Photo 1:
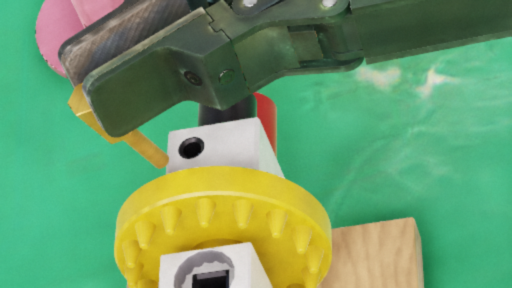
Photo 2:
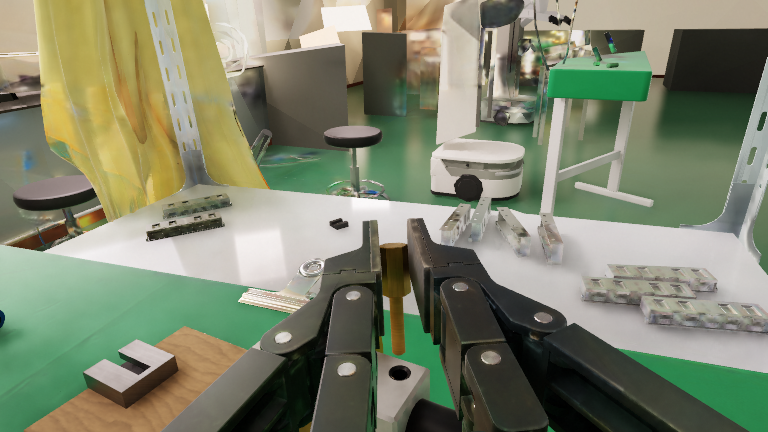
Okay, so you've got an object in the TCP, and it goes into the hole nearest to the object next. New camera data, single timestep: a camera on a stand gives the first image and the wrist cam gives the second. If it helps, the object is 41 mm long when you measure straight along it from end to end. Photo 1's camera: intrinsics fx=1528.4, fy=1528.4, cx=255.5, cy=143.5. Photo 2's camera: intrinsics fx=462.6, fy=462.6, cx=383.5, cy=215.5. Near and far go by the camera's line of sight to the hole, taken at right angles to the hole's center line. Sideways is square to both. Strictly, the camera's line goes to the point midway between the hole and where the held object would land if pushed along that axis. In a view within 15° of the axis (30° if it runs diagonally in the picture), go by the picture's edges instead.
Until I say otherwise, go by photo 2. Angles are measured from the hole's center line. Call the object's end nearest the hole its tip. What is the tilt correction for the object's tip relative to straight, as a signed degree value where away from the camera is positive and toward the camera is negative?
+15°
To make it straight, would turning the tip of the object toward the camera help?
No
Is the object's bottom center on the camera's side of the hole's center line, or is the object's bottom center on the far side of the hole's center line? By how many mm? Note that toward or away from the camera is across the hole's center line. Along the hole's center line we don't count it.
9.2 mm to the far side
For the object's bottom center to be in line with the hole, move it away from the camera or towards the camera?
towards
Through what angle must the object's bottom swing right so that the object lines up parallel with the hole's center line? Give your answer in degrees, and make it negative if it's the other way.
-2
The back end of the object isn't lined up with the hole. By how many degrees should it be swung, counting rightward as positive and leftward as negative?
+2°
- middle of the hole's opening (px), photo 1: (191, 148)
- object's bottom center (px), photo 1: (163, 162)
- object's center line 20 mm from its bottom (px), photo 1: (126, 131)
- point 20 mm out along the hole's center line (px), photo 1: (170, 104)
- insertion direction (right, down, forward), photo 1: [0.27, 0.61, 0.75]
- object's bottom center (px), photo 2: (398, 353)
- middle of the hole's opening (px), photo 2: (399, 372)
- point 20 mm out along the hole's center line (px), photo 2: (398, 325)
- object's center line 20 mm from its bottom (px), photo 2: (396, 301)
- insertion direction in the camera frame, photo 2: [0.03, 0.93, 0.37]
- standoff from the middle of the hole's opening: 1.0 mm
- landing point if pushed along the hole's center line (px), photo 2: (399, 355)
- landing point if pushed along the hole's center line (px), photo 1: (164, 164)
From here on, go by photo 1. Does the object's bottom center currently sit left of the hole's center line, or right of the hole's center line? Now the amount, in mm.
9.2 mm left
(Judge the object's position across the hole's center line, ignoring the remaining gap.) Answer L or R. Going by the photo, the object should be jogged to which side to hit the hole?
R
